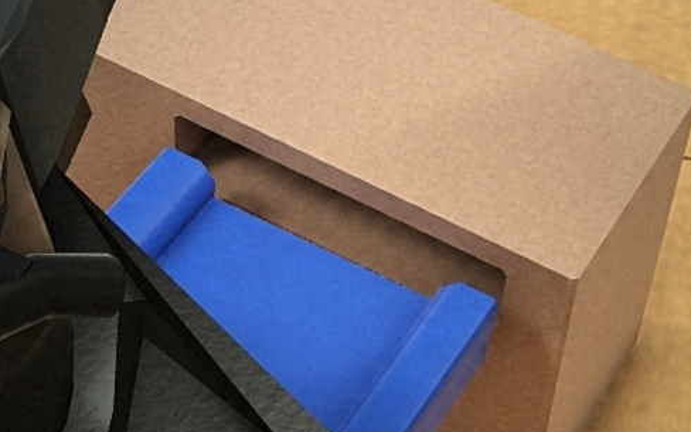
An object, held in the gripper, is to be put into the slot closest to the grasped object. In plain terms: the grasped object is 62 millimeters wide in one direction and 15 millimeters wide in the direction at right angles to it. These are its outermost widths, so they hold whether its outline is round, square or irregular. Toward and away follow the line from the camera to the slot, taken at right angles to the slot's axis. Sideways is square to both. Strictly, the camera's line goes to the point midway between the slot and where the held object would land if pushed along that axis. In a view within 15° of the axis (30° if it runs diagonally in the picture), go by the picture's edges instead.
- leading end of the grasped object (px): (324, 251)
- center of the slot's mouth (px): (334, 221)
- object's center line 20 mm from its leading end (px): (263, 328)
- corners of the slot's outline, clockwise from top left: (174, 112), (507, 272), (497, 331), (175, 174)
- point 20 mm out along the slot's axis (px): (272, 303)
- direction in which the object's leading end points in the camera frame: [0.47, -0.60, 0.65]
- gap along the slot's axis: 7.5 mm
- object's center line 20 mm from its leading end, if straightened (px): (260, 335)
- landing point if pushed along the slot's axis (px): (347, 221)
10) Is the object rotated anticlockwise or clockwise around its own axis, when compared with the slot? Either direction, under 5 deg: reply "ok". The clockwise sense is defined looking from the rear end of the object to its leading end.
ok
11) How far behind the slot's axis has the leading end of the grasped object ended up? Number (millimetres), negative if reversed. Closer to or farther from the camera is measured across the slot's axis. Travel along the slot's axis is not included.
-2.3
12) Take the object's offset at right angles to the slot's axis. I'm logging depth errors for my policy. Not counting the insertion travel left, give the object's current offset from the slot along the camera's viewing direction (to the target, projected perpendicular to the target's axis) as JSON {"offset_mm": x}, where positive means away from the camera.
{"offset_mm": -2.3}
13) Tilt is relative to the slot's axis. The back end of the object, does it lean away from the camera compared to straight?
No
